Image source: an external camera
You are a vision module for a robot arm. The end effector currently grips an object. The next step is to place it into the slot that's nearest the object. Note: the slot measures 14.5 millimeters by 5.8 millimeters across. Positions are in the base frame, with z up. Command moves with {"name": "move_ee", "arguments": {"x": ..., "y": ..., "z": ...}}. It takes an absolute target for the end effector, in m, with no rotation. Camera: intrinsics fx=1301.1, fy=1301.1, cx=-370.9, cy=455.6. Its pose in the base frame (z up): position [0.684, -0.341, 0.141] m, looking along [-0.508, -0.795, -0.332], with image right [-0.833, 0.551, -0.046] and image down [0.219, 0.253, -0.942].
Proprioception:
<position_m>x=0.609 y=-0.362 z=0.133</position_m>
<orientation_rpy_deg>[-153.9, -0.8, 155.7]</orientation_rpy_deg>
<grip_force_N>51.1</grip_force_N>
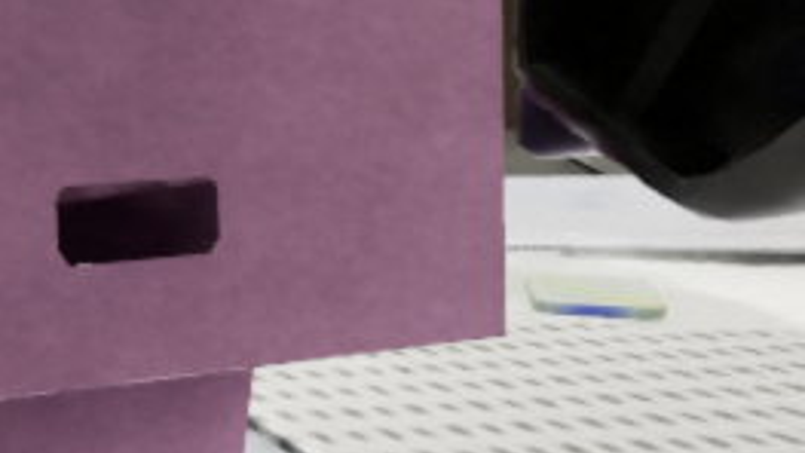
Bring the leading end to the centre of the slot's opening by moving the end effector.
{"name": "move_ee", "arguments": {"x": 0.601, "y": -0.394, "z": 0.123}}

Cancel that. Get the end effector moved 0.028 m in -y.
{"name": "move_ee", "arguments": {"x": 0.609, "y": -0.390, "z": 0.133}}
